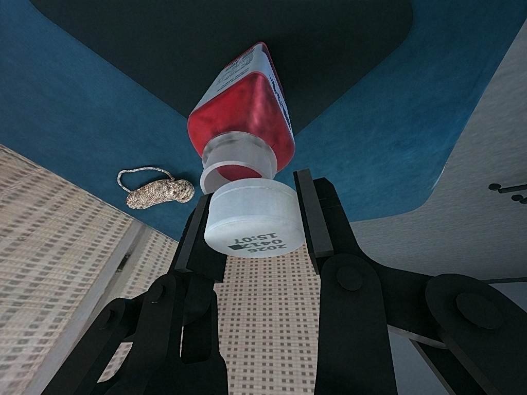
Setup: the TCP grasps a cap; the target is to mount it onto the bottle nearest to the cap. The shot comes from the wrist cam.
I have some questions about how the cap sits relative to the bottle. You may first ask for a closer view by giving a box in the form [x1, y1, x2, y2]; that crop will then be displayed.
[160, 100, 350, 290]
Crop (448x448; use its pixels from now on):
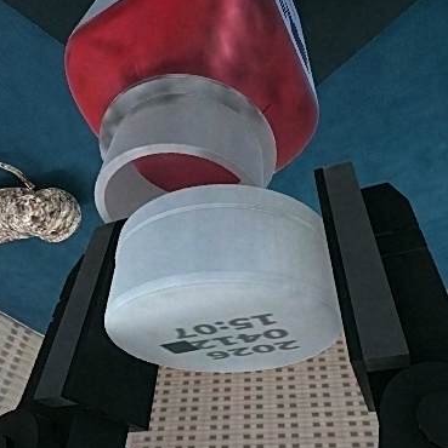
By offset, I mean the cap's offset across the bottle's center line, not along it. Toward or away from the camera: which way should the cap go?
Toward the camera
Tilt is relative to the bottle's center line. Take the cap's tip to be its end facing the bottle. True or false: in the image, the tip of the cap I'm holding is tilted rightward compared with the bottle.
False
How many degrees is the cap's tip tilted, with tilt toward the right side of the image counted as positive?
-2°
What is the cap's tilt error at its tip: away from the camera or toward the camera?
The tip is off by 3° toward the camera.
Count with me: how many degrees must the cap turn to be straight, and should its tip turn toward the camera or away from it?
3 degrees, away from the camera.
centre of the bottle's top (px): (181, 212)
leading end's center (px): (226, 255)
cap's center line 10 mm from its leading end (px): (226, 302)
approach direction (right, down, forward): [0.01, -0.76, 0.65]
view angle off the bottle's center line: 48°
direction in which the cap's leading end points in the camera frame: [-0.02, -0.80, 0.60]
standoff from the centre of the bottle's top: 8.3 mm
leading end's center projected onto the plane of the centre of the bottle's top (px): (228, 223)
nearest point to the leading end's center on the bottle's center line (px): (175, 244)
